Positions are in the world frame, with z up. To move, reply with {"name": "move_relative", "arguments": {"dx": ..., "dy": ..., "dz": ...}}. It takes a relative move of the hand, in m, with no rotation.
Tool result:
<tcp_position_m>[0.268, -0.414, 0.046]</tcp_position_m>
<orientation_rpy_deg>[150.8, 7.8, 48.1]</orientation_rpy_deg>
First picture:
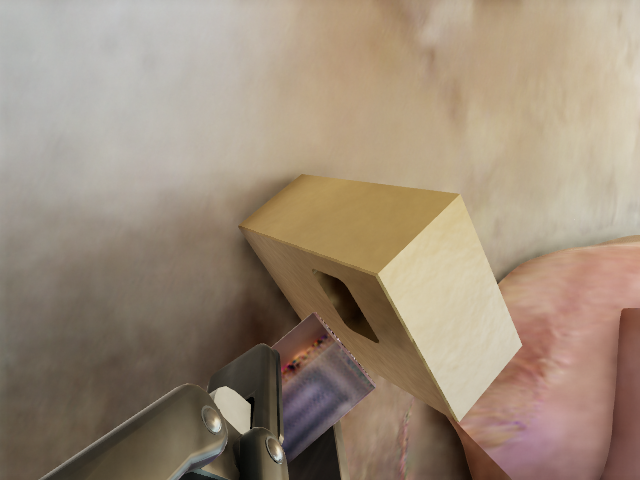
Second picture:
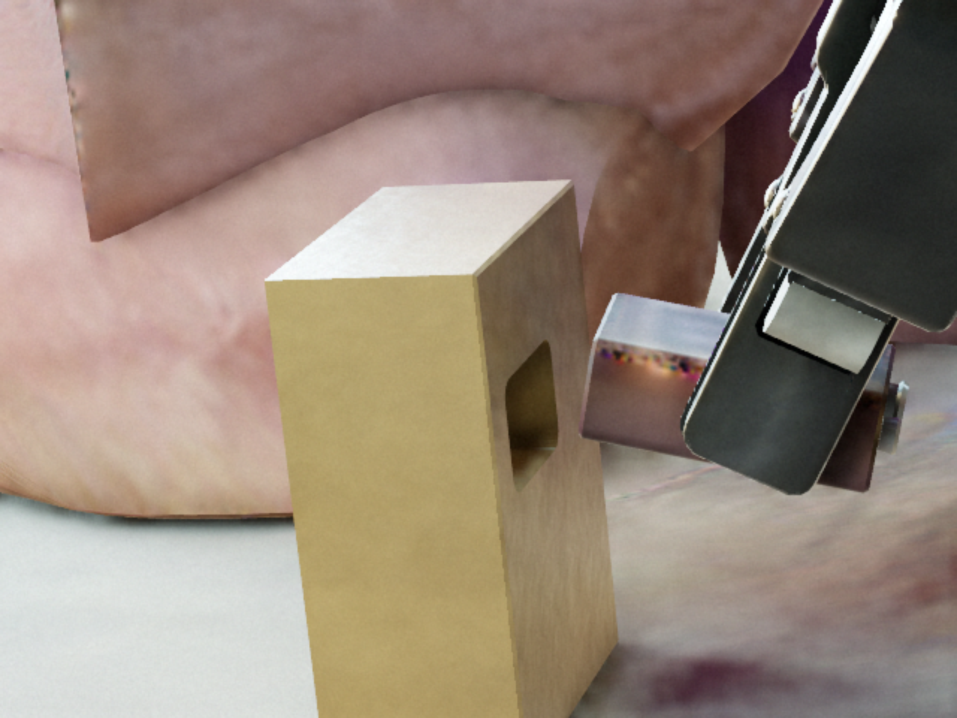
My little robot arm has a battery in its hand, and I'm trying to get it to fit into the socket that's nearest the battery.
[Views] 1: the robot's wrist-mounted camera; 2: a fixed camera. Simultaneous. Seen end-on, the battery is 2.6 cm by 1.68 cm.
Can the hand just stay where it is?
{"name": "move_relative", "arguments": {"dx": 0.000, "dy": 0.000, "dz": 0.000}}
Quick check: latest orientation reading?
[150.8, 7.8, 48.1]
